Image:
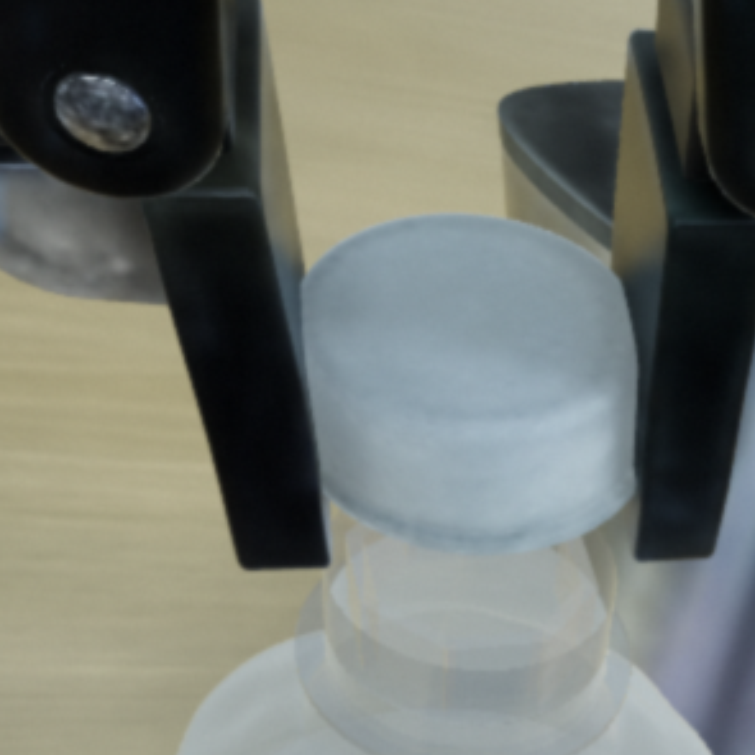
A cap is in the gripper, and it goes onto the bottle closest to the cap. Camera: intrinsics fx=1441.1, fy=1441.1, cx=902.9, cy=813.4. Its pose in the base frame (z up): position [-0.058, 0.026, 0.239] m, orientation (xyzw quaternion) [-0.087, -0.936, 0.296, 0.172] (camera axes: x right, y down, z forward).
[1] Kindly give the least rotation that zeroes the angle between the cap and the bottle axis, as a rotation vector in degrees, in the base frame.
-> [2, -5, 0]

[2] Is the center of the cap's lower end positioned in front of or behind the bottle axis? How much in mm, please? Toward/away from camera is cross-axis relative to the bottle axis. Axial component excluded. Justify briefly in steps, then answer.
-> Bottom at (479,430), bottle at (474,560)
Gap along the axis ≈ 11.1 mm
Pushed straight on, it lands at (473,526)
Its miss has a component of 33.9 px away from the viewer
Scale that way ≈ 7.86 px/mm
Offset = 33.9 / 7.86 = 4.3 mm
Final answer: 4.3 mm behind

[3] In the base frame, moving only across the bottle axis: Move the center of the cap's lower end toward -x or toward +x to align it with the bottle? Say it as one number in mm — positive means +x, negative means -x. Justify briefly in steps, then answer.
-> Move to the right ≈ 0.2 mm, along [-0.99, 0.14, 0.00]
Move away from the viewer ≈ -4.3 mm, along [-0.14, -0.99, 0.00]
x: 0.2 × -0.99 + -4.3 × -0.14 = 0.4 mm
Final answer: 0.4

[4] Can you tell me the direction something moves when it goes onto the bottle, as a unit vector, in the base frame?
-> [0.00, 0.00, -1.00]

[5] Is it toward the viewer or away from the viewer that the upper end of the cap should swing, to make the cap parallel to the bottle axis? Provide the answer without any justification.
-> away

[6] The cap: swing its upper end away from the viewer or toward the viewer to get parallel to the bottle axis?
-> away

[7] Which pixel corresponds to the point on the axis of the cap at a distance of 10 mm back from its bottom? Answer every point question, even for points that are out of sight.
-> (473,333)

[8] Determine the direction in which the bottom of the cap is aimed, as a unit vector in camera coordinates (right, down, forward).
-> [-0.20, 0.55, 0.81]

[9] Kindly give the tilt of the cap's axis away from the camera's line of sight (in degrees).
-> 48

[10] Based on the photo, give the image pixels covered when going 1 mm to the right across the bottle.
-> 11.8

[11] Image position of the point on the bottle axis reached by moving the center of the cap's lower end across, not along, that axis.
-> (479,465)
